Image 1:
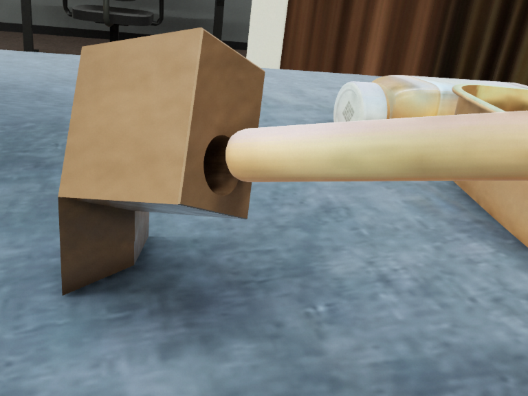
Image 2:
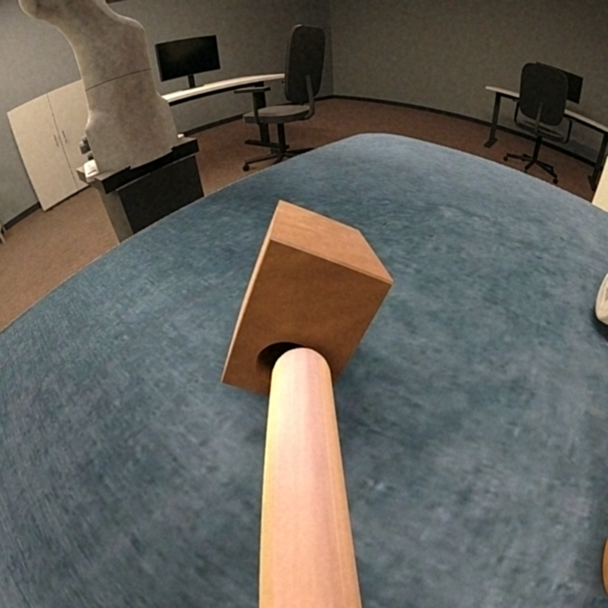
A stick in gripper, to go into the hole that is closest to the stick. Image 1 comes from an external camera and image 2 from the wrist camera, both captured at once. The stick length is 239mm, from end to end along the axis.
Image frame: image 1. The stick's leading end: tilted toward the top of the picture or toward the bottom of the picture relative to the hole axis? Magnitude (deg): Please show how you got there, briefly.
Leading end at (234, 155)
50 mm back along its center line: (407, 150)
If it were straight, that would be at (406, 156)
The difference has a component of 5.5 px toward the top of the picture
At about 4.21 px/mm, that's 5.5 / 4.21 = 1.3 mm
Its back end leans asin(1.3 / 50) = 1° that way, so its leading end points toward the bottom of the picture
Answer: Down, 1°
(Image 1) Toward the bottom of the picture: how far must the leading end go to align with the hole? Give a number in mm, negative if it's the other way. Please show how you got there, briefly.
Leading end at (234, 155), hole at (223, 165)
Gap along the axis ≈ 1.5 mm
Pushed straight in, it lands at (230, 155)
Its miss has a component of 9.7 px toward the top of the picture
Scale that way ≈ 3.5 px/mm
Offset = 9.7 / 3.5 = 2.8 mm
Answer: +2.8
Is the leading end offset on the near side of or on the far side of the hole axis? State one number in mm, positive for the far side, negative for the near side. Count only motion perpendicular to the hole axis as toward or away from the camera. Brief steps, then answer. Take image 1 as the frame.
Image 1: leading end at (234, 155), hole at (223, 165)
Image 2: leading end at (300, 364), hole at (286, 366)
Let g be the gap along the axis, d the offset away from image 1's camera, and s the offset downward in image 1
s ≈ -2.8 mm
In image 1 it looks 3.3 mm out along the axis: 0.81 g + 0.59 d + 0.01 s = 3.3
In image 2 it looks 3.9 mm across the axis (right is positive): 0.99 d - 0.12 s = 3.9
Solving: g = 1.5 mm, d = 3.6 mm
Answer: +3.6
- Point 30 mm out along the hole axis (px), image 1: (318, 166)
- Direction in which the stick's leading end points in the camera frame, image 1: [-0.85, -0.02, 0.52]
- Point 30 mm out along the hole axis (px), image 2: (284, 456)
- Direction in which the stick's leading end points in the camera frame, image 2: [-0.04, -0.46, 0.89]
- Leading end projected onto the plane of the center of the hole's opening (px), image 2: (300, 360)
